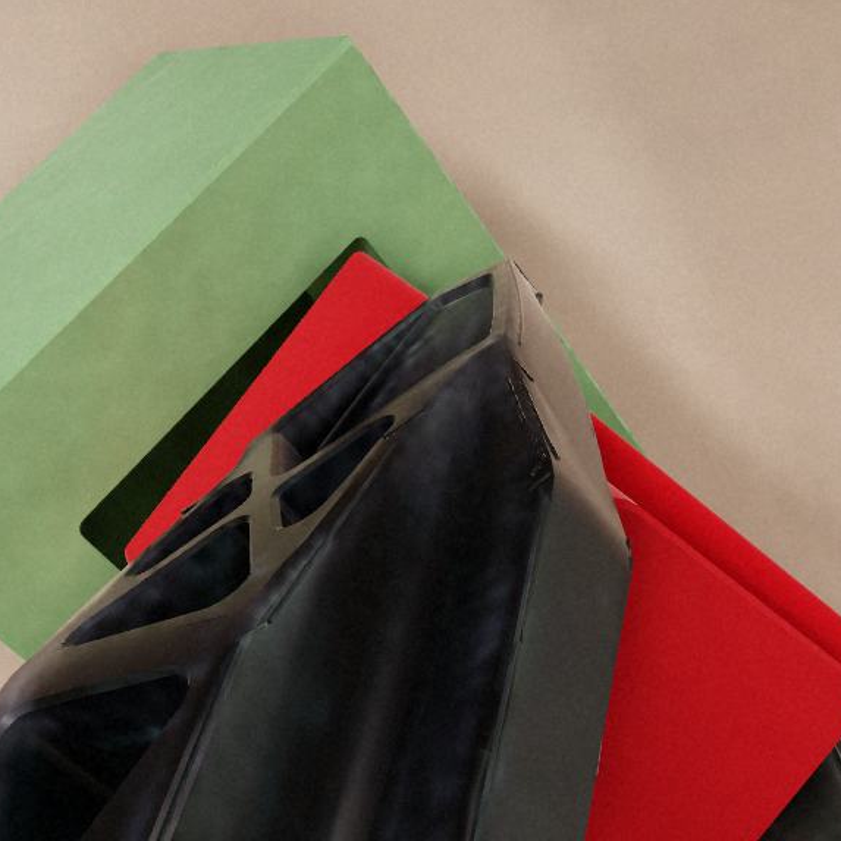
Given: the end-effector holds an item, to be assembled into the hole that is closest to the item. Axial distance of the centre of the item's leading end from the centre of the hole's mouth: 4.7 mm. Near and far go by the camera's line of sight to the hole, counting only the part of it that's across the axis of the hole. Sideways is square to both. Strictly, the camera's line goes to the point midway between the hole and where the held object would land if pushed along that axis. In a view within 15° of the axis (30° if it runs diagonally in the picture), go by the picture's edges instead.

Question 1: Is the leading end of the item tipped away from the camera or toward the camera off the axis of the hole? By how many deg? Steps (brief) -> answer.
Leading end at (379, 499)
30 mm back along its center line: (518, 667)
If it were straight, that would be at (597, 610)
The difference has a component of 36.5 px toward the camera
At about 10.97 px/mm, that's 36.5 / 10.97 = 3.3 mm
Its tail end leans asin(3.3 / 30) = 6° that way, so its leading end points away from the camera
Final answer: Away, 6°

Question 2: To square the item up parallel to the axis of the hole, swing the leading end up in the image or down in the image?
Down

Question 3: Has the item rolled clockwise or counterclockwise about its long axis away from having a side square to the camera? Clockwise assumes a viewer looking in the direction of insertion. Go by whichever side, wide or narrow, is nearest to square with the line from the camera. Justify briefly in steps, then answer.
Across its leading end, its midline runs from (267, 641) to (492, 355)
Square to the camera, that would run from (237, 617) to (518, 383)
So it's rolled about 14° counterclockwise
Final answer: Counterclockwise

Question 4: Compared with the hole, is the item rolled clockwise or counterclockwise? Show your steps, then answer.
Across its leading end, its midline runs from (267, 641) to (492, 355)
Matched to the hole, that would run from (241, 621) to (515, 378)
So it's rolled about 12° counterclockwise
Final answer: Counterclockwise
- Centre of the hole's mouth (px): (343, 506)
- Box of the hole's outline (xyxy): [74, 232, 560, 760]
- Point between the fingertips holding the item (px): (631, 459)
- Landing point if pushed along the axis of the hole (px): (353, 486)
